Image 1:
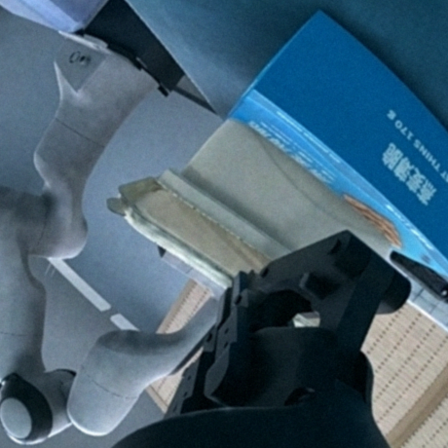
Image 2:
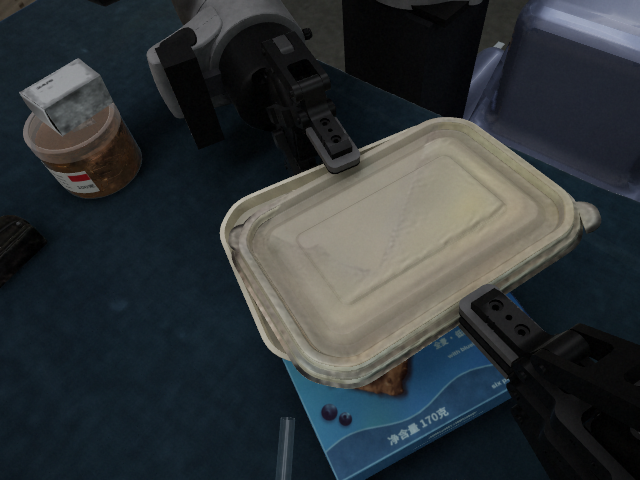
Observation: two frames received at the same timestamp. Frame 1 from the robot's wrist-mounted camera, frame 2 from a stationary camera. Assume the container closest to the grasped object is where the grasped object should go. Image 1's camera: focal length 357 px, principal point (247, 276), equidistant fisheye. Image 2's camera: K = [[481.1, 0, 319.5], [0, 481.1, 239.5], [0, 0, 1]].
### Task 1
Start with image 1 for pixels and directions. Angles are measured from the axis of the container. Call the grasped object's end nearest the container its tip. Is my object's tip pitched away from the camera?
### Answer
No.
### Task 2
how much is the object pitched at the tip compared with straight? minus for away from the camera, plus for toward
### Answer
+5.6°
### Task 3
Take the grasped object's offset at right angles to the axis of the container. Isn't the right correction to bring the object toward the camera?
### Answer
No
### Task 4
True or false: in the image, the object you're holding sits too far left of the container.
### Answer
True
